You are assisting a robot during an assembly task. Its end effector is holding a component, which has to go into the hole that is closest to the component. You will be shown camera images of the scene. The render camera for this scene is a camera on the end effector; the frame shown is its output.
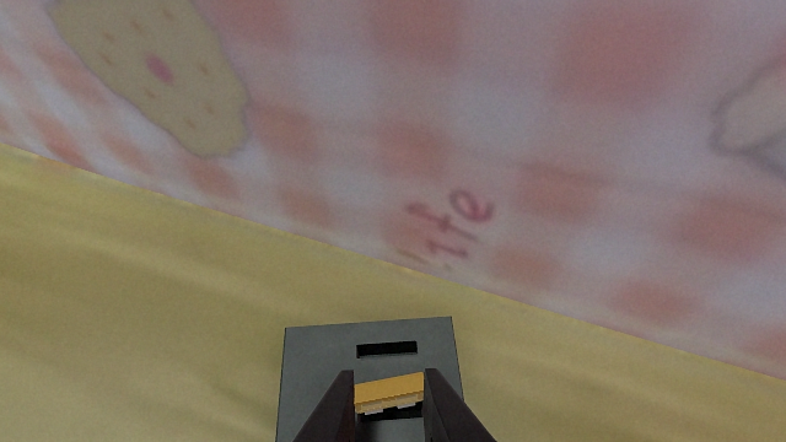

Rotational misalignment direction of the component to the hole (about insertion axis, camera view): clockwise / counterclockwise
counterclockwise
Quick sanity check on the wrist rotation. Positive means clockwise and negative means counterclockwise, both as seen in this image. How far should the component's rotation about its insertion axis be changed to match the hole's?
6.8°
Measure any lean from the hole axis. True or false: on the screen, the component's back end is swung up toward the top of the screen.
True
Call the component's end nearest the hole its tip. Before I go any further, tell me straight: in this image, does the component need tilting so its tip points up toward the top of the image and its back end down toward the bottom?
Yes
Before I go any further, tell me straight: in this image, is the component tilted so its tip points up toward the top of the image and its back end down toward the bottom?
No
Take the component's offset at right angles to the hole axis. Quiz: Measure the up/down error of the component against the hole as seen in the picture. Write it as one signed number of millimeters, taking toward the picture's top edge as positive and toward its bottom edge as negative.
-0.7 mm
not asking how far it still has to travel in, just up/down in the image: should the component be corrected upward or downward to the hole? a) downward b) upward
b
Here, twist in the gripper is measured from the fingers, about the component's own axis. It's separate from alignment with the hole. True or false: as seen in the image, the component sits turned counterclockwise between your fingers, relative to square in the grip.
True
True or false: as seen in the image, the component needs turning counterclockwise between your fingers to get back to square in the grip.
False
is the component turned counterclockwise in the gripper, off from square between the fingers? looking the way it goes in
yes
